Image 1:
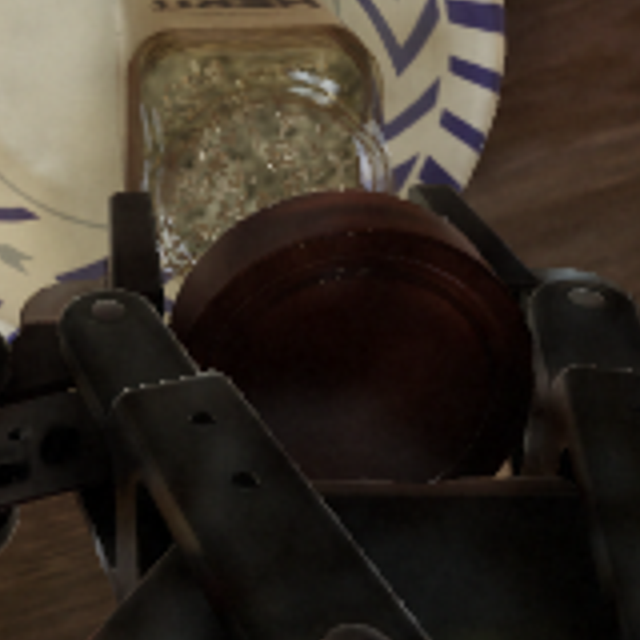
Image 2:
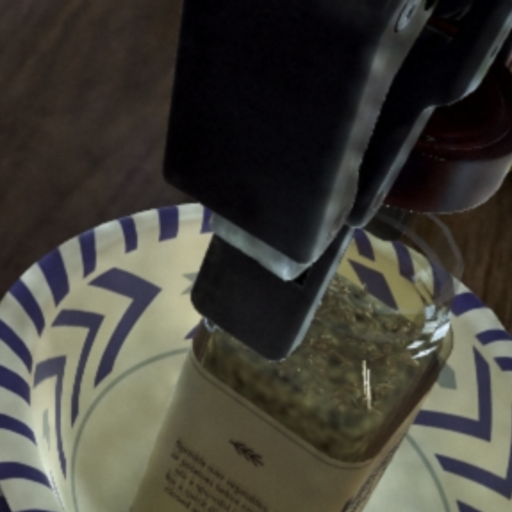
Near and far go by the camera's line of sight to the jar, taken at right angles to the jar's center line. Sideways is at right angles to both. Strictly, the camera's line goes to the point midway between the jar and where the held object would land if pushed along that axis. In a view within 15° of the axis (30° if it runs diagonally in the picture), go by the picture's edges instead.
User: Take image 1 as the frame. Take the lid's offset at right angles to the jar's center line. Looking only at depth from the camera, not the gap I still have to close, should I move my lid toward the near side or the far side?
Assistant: Toward the near side.

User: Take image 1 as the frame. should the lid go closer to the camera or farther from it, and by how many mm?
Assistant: closer to the camera, 6 mm

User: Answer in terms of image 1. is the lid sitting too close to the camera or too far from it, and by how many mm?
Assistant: too far from the camera, 6 mm
